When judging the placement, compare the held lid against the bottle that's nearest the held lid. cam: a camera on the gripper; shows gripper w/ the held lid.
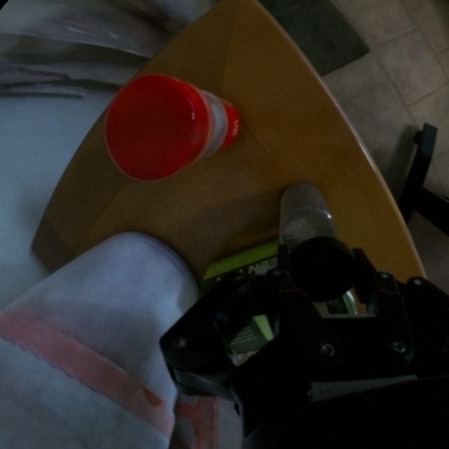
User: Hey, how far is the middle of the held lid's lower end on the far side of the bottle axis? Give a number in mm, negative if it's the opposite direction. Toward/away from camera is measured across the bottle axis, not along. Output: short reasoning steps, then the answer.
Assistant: Leading end at (320, 265), bottle at (308, 235)
Gap along the axis ≈ 24.5 mm
Pushed straight on, it lands at (316, 248)
Its miss has a component of 14.0 px away from the camera
Scale that way ≈ 1.2 px/mm
Offset = 14.0 / 1.2 = 11.7 mm
=> +11.7
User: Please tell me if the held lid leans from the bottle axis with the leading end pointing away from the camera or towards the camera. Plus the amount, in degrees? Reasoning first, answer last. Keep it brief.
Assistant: Leading end at (320, 265)
10 mm back along its center line: (322, 275)
If it were straight, that would be at (322, 274)
The difference has a component of 0.8 px away from the camera
At about 1.29 px/mm, that's 0.8 / 1.29 = 0.6 mm
Its back end leans asin(0.6 / 10) = 3° that way, so its leading end points towards the camera
=> Towards, 3 degrees
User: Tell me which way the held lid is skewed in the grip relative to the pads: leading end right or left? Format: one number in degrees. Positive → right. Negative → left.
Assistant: 0
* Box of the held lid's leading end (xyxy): [286, 235, 353, 291]
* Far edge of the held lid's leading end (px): (325, 290)
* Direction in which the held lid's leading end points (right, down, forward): [0.01, -0.49, 0.87]
